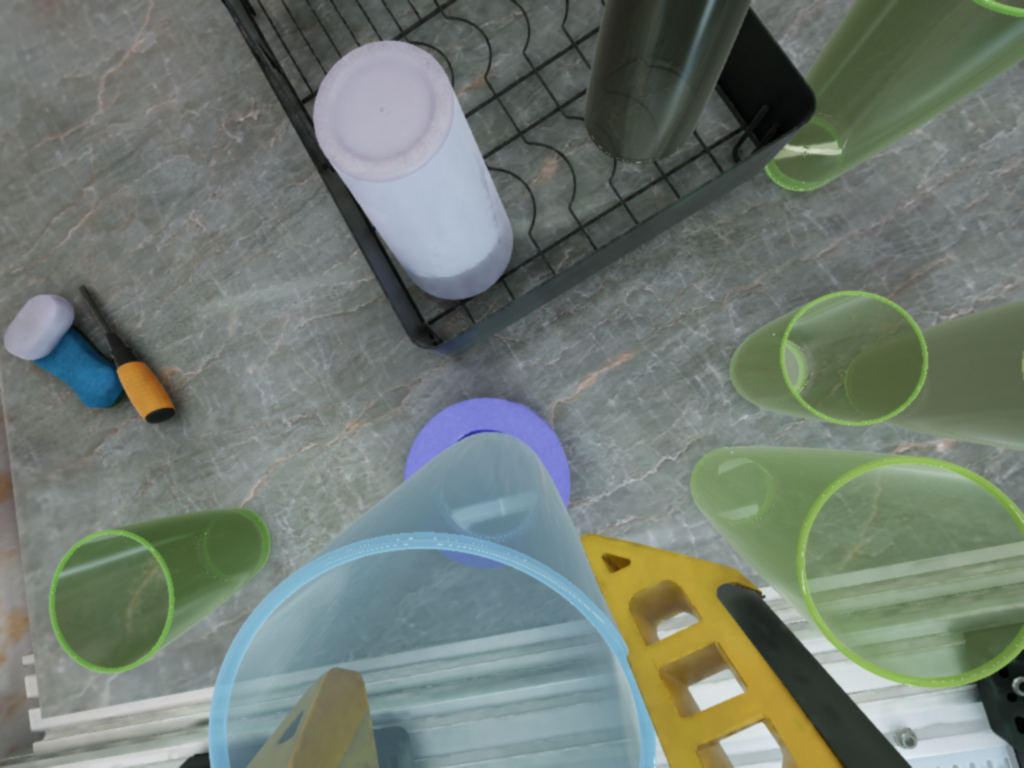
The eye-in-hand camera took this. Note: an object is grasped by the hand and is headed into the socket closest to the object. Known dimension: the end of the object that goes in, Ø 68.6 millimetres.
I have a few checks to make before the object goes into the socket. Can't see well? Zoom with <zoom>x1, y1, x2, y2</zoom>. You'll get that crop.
<zoom>190, 278, 680, 768</zoom>
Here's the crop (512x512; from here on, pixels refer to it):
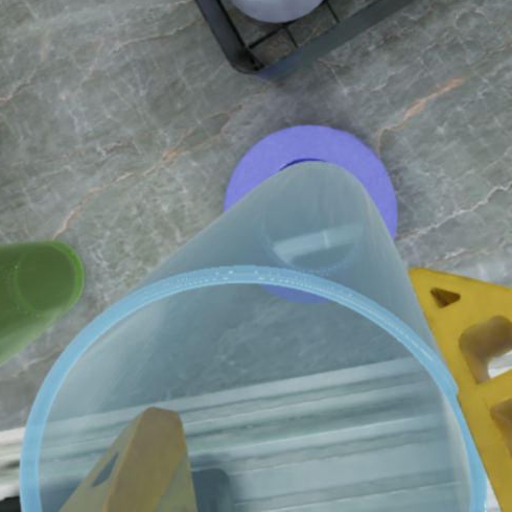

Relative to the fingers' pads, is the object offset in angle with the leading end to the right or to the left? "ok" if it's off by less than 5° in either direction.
ok

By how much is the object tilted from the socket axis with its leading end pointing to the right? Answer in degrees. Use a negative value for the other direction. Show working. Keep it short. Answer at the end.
Leading end at (314, 218)
50 mm back along its center line: (304, 261)
If it were straight, that would be at (296, 246)
The difference has a component of 8.5 px to the right
At about 2.4 px/mm, that's 8.5 / 2.4 = 3.5 mm
Its tail end leans asin(3.5 / 50) = 4° that way, so its leading end points to the left
So: -4

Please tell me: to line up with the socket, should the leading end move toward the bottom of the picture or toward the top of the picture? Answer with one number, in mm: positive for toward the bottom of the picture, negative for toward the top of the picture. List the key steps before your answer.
Leading end at (314, 218), socket at (308, 213)
Gap along the axis ≈ 38.3 mm
Pushed straight in, it lands at (323, 204)
Its miss has a component of 8.6 px toward the top of the picture
Scale that way ≈ 1.57 px/mm
Offset = 8.6 / 1.57 = 5.5 mm
So: 5.5

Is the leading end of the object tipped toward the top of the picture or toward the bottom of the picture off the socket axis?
Up

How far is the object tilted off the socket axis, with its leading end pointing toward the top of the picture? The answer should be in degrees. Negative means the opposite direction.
7
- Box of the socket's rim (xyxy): [255, 158, 362, 268]
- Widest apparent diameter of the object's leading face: 118 px
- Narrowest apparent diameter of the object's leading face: 114 px
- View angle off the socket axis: 15°
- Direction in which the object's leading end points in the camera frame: [0.02, -0.07, 1.00]
